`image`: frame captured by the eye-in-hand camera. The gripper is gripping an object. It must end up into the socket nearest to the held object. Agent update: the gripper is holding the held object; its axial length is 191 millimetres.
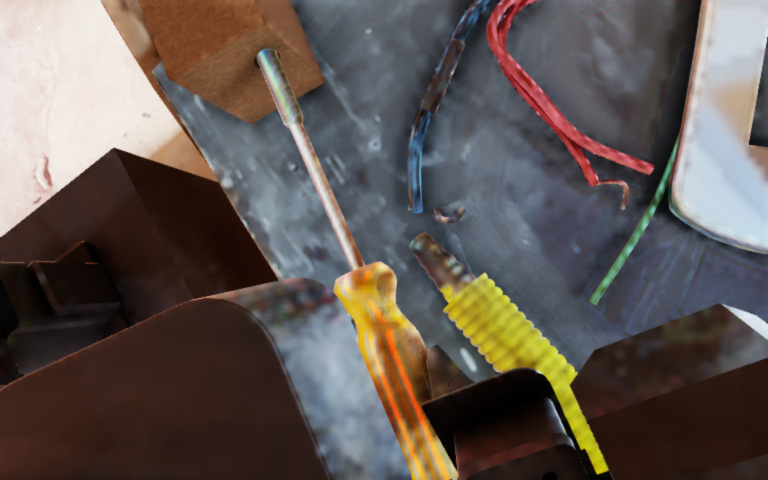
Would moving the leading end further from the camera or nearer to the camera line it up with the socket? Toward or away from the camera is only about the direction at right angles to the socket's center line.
further
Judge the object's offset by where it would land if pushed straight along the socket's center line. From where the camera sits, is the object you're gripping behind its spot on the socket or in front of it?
In front
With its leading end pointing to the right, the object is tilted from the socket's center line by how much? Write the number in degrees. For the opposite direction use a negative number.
-0.1
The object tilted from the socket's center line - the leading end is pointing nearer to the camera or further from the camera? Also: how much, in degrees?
nearer, 0.7 degrees
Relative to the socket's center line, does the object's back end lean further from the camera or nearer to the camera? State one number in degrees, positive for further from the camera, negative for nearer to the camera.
0.7
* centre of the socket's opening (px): (267, 59)
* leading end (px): (266, 54)
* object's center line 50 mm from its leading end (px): (310, 160)
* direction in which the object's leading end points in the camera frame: [-0.39, -0.91, 0.15]
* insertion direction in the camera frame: [-0.39, -0.91, 0.17]
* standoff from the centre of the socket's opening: 2 mm
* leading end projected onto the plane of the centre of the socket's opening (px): (264, 50)
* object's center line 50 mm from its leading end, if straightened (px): (309, 160)
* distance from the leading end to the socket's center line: 7 mm
